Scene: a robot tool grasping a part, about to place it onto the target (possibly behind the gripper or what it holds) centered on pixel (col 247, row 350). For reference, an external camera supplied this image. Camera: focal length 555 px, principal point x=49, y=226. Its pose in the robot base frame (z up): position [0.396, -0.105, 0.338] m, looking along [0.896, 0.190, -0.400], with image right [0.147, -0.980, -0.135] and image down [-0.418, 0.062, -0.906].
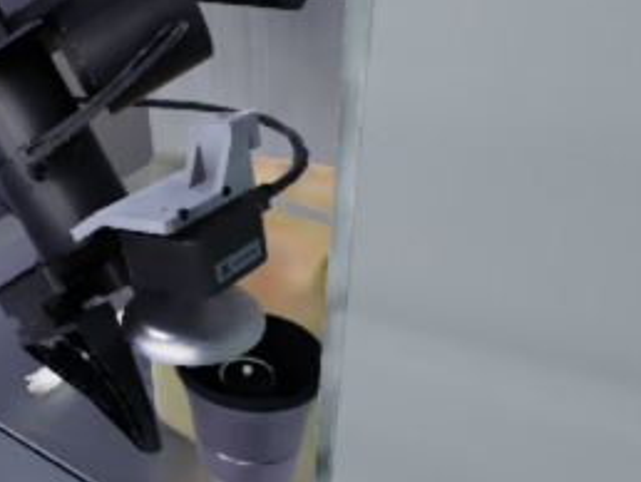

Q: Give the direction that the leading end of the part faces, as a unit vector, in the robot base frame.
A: [0.02, -0.03, -1.00]

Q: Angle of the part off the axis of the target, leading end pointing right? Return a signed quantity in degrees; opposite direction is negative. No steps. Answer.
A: 1

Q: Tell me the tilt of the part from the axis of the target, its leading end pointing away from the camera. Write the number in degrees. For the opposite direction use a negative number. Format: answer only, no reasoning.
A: 1

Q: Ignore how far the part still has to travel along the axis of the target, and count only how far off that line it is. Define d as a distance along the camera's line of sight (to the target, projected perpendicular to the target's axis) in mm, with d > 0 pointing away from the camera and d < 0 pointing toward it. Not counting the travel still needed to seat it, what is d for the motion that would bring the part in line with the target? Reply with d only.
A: -15.6

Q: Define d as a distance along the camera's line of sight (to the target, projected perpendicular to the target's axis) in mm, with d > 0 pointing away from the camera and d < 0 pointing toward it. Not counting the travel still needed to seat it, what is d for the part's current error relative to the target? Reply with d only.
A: 15.6

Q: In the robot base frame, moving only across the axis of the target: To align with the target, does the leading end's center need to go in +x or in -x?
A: -x

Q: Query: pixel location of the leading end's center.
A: x=190, y=320

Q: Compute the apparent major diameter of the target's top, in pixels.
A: 157

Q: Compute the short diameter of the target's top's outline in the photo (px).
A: 91

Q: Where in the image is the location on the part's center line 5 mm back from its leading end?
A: x=190, y=311

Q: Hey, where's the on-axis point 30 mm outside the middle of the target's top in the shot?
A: x=248, y=289

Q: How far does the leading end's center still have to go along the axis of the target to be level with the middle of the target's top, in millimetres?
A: 3.7 mm

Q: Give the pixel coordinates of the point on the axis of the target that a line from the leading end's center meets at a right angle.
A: x=247, y=343

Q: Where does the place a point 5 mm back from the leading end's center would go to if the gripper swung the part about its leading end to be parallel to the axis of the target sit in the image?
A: x=190, y=311

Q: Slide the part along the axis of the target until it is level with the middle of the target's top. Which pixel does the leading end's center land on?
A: x=191, y=327
